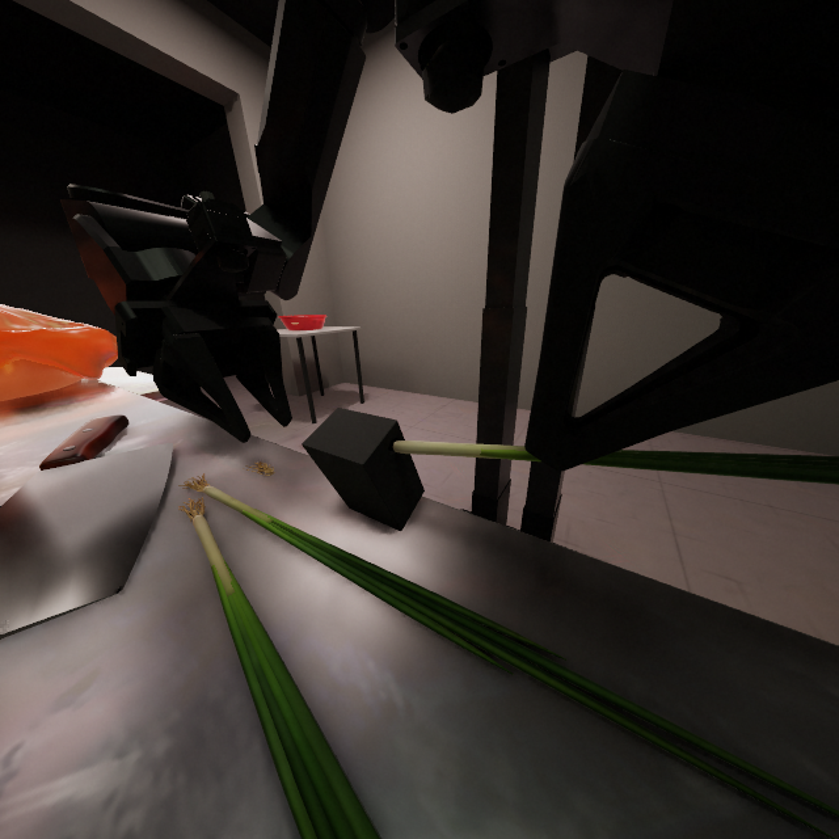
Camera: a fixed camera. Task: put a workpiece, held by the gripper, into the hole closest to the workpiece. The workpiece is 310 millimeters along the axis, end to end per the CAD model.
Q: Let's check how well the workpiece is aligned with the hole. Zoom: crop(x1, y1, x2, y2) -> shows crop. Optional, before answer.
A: crop(360, 360, 500, 500)
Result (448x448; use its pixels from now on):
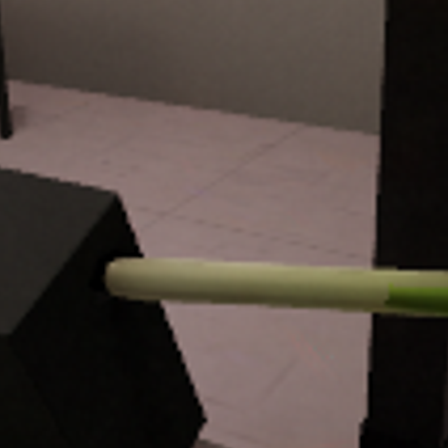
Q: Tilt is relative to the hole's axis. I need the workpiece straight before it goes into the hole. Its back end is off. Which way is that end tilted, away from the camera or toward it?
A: Toward the camera.
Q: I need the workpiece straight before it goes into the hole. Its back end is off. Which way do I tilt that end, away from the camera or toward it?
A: Away from the camera.
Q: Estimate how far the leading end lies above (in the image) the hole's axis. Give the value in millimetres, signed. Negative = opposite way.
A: 0.1
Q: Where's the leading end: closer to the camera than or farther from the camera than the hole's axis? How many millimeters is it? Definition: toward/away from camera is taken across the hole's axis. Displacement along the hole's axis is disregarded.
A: 0.0 mm
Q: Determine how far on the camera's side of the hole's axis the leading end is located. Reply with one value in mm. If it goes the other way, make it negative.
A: 0.0
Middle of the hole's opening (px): (108, 276)
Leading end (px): (109, 276)
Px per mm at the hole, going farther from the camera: 3.5
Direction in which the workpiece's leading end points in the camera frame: [-0.84, 0.01, 0.55]
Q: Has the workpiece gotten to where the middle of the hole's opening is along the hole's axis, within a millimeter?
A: Yes
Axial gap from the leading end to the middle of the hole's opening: 0.2 mm
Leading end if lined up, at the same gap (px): (109, 277)
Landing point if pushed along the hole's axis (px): (108, 276)
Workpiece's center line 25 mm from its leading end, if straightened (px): (250, 314)
